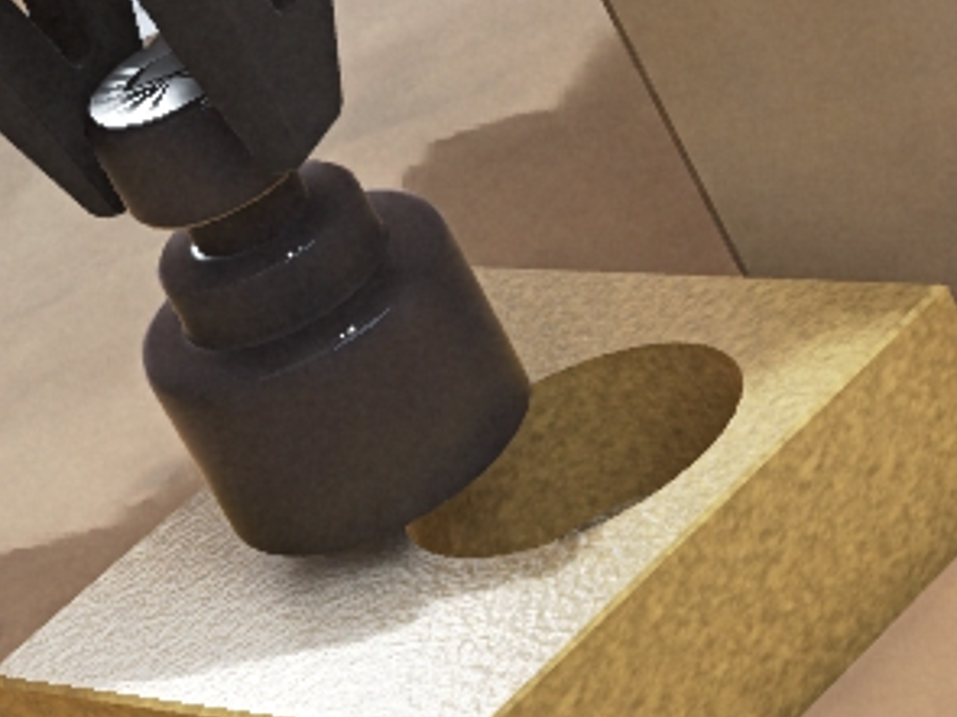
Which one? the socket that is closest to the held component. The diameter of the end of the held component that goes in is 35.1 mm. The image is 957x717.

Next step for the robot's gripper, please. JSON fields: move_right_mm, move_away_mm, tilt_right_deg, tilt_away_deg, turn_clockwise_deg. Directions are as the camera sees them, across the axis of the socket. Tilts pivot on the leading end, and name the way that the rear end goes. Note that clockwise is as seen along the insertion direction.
{"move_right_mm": 18.2, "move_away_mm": -8.0, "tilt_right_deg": 1, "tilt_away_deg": 4, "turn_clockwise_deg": 0}
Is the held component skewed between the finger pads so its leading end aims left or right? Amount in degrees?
0°
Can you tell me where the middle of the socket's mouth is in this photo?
[572, 447]
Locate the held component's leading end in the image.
[379, 449]
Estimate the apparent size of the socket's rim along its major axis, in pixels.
371 px
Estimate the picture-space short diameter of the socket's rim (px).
156 px
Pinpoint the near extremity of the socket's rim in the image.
[612, 518]
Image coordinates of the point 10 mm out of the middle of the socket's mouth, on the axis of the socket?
[533, 370]
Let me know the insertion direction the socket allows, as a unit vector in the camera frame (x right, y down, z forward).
[0.38, 0.82, 0.43]
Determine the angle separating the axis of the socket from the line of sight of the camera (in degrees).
65°
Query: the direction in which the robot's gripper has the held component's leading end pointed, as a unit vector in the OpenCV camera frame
[0.38, 0.78, 0.49]
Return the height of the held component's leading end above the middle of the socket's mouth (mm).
6.4 mm
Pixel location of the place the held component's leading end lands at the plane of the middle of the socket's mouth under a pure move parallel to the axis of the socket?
[404, 497]
